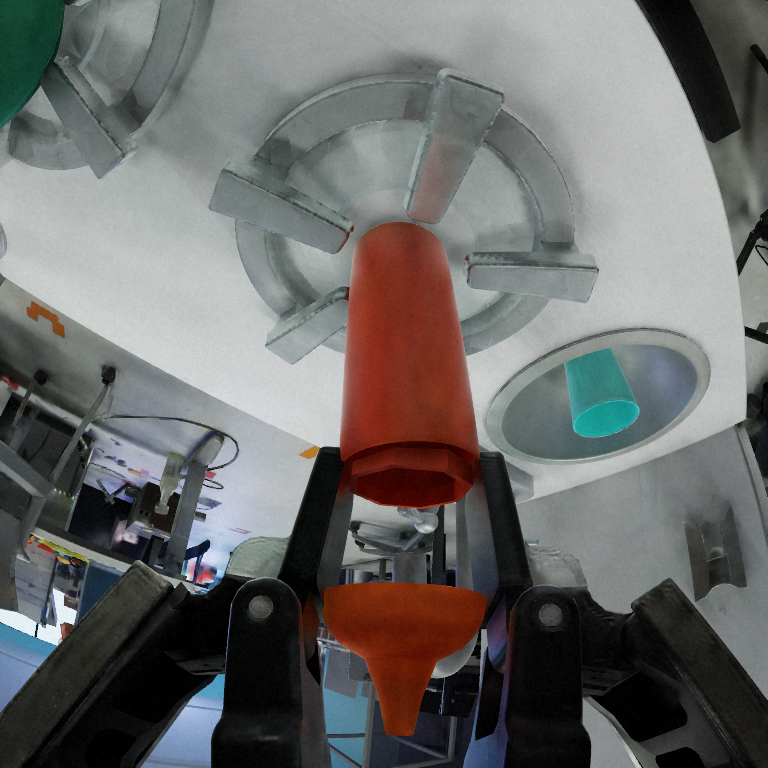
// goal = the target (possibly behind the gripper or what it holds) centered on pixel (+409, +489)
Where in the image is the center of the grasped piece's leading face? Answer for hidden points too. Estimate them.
(403, 602)
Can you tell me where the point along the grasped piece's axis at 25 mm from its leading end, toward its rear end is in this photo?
(394, 715)
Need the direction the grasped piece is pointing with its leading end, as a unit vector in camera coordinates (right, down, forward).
[0.09, -0.70, 0.71]
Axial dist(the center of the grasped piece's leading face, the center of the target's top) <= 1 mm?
no
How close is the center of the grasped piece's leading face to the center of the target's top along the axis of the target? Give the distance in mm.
26.4 mm
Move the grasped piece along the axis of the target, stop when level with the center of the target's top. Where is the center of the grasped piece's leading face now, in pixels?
(409, 489)
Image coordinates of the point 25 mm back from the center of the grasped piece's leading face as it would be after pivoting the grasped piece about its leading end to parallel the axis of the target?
(396, 713)
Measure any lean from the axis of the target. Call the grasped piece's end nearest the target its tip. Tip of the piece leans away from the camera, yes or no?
Yes
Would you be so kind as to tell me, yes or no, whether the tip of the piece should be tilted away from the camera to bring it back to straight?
No
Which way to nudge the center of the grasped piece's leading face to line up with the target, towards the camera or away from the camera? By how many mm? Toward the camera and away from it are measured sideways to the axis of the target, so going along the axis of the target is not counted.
away, 0.1 mm
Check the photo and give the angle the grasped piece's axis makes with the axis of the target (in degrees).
10°
